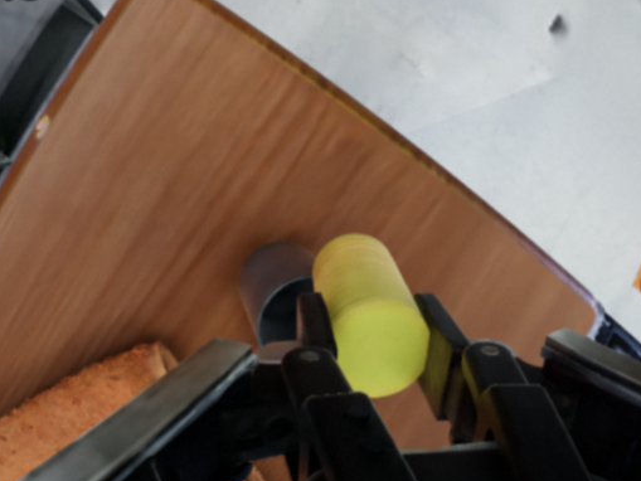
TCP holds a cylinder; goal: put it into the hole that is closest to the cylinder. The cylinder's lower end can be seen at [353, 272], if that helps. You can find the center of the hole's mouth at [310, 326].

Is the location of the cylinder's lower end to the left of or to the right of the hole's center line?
Right
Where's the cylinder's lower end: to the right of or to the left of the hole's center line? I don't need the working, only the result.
Right
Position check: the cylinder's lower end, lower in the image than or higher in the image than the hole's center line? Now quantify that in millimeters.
Higher, 28.7 mm
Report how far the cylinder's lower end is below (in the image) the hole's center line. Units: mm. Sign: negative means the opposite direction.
-28.7
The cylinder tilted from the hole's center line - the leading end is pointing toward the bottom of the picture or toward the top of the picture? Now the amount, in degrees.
Up, 4.6°
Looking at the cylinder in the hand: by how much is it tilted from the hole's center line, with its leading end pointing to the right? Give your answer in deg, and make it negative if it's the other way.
11.3
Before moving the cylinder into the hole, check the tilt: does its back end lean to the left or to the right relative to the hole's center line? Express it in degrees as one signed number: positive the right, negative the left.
-11.3
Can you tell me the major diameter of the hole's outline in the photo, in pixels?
102 px
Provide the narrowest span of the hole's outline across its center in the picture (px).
91 px
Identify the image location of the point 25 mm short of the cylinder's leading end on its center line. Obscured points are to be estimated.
[362, 300]
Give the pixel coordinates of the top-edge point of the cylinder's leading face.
[355, 233]
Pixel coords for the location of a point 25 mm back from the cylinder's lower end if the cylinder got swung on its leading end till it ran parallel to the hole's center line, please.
[377, 293]
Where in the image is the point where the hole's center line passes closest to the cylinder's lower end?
[323, 347]
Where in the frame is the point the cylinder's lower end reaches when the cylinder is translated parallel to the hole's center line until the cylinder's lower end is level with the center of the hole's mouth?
[336, 257]
